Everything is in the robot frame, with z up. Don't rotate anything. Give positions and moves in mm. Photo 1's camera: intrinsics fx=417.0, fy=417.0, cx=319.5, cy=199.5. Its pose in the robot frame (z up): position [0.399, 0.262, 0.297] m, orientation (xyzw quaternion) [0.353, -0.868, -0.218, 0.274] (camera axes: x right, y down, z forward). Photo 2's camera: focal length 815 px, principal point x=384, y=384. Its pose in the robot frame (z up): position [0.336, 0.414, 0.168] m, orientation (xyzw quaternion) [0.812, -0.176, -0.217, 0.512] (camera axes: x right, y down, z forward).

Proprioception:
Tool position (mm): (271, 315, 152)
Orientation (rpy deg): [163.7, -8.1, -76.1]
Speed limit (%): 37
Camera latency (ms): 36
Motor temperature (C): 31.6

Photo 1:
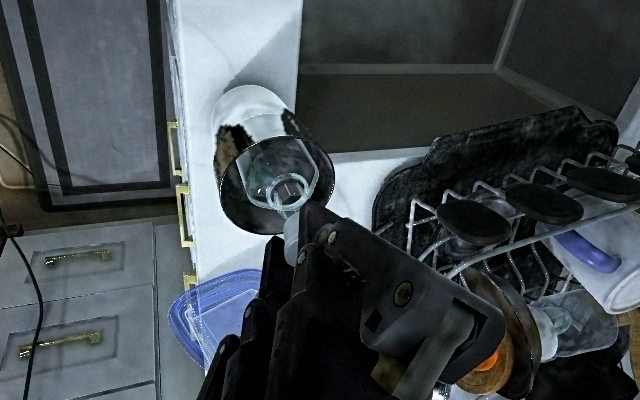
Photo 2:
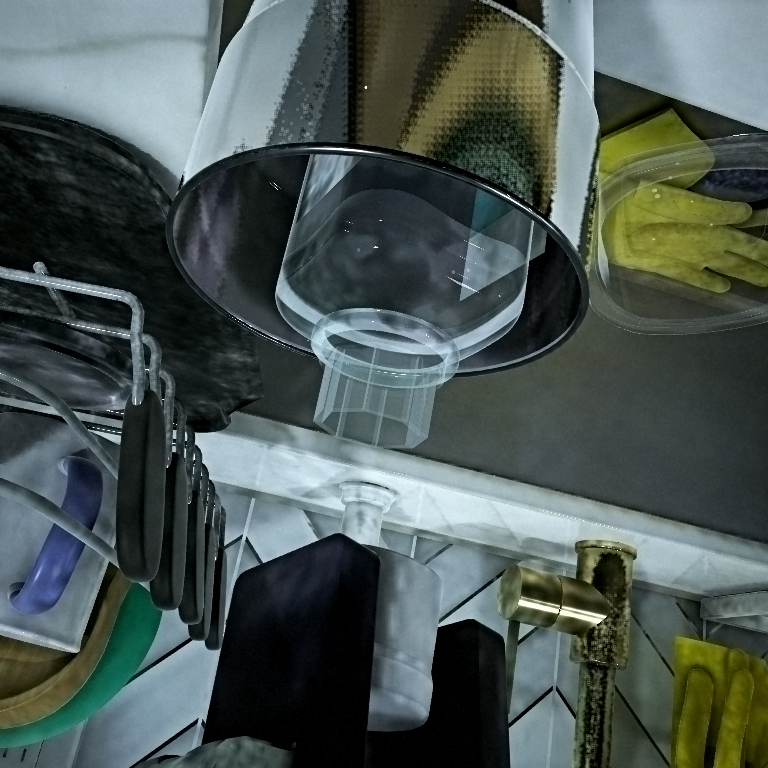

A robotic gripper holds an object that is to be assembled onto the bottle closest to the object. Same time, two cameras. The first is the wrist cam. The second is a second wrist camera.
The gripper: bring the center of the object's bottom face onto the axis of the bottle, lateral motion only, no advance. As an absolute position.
(268, 317, 152)

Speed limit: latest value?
37%
